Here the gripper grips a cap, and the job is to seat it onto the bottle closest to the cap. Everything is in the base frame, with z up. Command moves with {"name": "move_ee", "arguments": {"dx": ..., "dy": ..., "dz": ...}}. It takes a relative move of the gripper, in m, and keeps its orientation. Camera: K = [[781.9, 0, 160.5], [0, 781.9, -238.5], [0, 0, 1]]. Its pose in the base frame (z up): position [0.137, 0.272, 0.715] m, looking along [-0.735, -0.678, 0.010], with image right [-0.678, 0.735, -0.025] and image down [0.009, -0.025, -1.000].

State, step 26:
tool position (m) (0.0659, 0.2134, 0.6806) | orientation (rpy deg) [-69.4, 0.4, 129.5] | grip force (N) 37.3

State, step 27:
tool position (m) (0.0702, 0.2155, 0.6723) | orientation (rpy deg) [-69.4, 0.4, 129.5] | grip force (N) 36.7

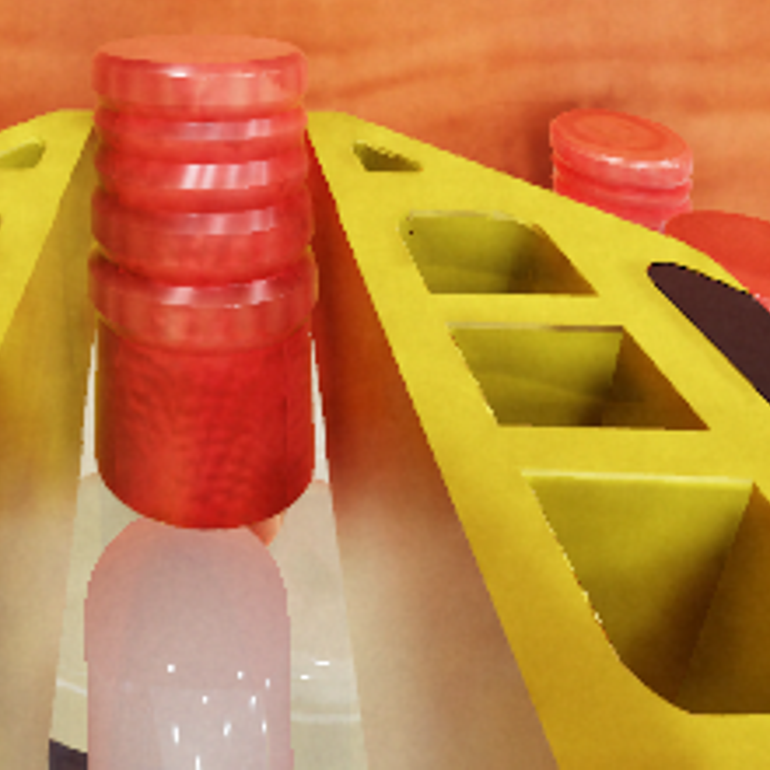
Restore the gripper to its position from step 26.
{"name": "move_ee", "arguments": {"dx": -0.0043, "dy": -0.0021, "dz": 0.0083}}
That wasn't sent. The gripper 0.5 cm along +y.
{"name": "move_ee", "arguments": {"dx": 0.0000, "dy": 0.0050, "dz": 0.0000}}
